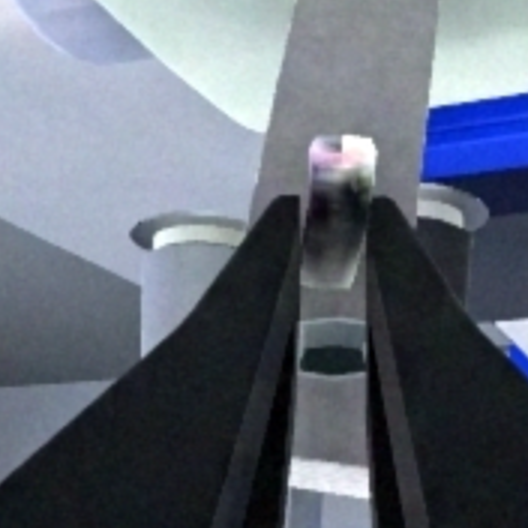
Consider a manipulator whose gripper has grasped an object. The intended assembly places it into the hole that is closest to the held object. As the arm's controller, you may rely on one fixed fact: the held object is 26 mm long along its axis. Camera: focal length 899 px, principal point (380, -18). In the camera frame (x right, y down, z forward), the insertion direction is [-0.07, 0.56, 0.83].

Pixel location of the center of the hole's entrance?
(335, 348)
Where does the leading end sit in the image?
(326, 273)
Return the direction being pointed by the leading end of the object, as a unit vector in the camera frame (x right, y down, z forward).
[-0.11, 0.74, 0.66]
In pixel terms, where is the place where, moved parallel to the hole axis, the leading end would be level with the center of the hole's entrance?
(324, 304)
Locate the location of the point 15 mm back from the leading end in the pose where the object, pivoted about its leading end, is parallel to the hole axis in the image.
(328, 236)
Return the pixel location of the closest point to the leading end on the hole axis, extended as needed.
(338, 320)
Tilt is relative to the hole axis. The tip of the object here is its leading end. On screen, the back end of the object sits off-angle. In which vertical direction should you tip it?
Down
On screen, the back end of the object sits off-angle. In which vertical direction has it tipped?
Up
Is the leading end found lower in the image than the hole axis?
no
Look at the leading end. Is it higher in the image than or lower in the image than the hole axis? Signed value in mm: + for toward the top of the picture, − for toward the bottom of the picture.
6
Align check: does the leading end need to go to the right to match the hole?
yes
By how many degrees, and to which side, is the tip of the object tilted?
3° to the left
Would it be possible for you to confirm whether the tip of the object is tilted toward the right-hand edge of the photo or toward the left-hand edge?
It is tilted toward the left-hand edge.
